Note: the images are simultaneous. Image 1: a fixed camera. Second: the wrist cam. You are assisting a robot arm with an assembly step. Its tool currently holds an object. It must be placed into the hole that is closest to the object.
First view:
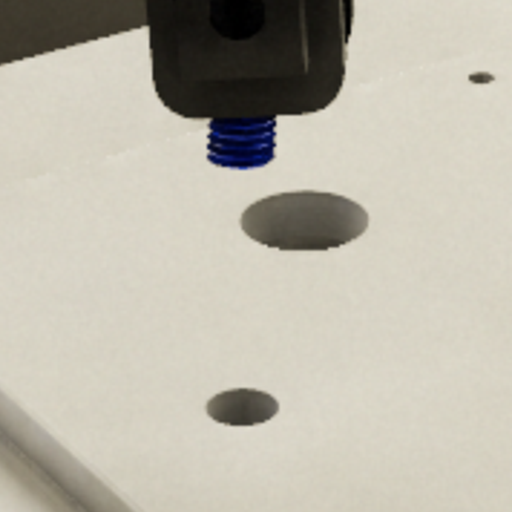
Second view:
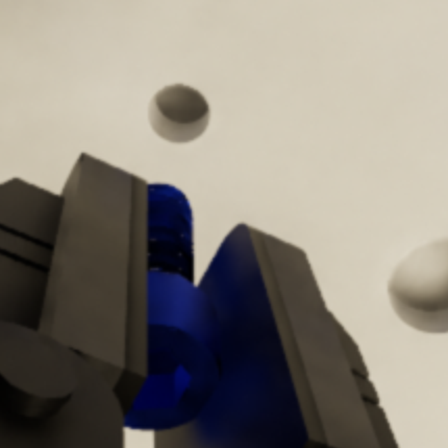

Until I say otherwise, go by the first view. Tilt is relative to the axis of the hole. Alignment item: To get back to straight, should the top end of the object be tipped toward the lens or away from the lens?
The top end should be tipped 7° toward the lens.
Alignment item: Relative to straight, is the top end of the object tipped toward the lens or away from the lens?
The top end is tipped 7° away from the lens.
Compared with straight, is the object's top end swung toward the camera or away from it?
The top end is swung away from the camera.
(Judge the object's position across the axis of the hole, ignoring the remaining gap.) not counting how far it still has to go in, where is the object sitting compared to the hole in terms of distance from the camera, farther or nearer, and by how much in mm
farther, 0.9 mm
